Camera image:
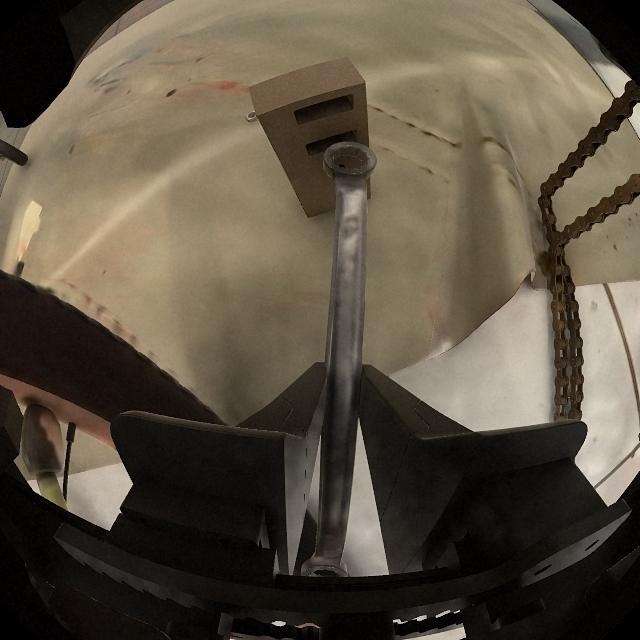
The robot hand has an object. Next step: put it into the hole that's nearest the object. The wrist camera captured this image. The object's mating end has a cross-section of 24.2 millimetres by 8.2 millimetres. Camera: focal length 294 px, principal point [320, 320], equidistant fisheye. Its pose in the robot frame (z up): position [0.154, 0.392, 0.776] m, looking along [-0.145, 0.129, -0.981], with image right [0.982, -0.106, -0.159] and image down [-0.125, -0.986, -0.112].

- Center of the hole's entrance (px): [332, 142]
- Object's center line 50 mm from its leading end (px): [346, 242]
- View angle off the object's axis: 52°
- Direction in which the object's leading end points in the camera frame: [0.06, -1.00, 0.07]
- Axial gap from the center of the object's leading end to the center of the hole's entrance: 5.0 mm
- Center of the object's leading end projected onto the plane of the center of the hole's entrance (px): [346, 138]
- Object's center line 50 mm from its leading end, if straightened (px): [388, 235]
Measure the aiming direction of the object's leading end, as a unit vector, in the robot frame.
[0.17, 0.98, 0.03]
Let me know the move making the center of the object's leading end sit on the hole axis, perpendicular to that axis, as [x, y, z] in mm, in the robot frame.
[-6.8, -1.2, -0.2]
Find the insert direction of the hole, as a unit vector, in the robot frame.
[-0.17, 0.98, 0.00]
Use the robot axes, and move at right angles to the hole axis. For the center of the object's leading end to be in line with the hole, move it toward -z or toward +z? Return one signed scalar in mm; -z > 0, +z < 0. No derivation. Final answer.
0.2
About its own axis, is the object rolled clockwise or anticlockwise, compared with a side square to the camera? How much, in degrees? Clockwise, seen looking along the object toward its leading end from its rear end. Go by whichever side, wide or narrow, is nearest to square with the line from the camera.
Clockwise, 3°
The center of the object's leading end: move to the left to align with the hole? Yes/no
Yes
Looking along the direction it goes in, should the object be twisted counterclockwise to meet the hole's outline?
Yes.
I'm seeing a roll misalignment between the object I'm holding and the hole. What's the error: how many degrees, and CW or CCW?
8° CW
